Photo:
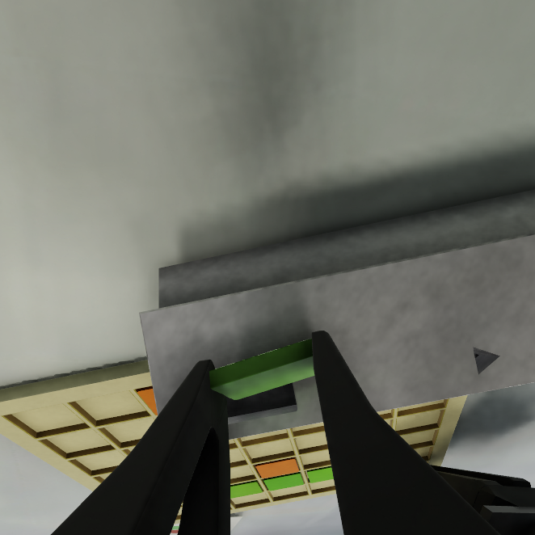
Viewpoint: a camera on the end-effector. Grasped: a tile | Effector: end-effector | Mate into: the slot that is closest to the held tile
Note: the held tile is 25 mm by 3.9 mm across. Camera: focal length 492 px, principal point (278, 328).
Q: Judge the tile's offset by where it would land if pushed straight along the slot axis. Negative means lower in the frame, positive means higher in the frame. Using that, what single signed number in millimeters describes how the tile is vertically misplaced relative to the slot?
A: +7 mm

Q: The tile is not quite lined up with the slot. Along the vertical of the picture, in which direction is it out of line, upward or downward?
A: Upward

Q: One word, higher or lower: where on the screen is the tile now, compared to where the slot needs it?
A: higher

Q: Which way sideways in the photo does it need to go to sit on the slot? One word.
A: left

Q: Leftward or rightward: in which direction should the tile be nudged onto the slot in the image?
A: Leftward

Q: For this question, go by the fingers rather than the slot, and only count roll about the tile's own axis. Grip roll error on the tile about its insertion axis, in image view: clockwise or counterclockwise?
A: counterclockwise

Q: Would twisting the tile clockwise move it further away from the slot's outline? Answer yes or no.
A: No

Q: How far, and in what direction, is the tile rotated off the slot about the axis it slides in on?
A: 7 degrees counterclockwise

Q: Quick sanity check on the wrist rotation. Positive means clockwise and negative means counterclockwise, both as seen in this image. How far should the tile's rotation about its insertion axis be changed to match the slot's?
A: 7°

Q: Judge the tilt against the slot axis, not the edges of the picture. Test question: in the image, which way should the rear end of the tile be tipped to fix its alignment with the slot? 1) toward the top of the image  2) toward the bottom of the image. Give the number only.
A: 2

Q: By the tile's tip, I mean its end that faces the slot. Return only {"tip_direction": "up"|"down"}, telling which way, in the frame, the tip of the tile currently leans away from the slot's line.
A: {"tip_direction": "down"}

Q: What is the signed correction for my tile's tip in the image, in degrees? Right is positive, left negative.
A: -5°
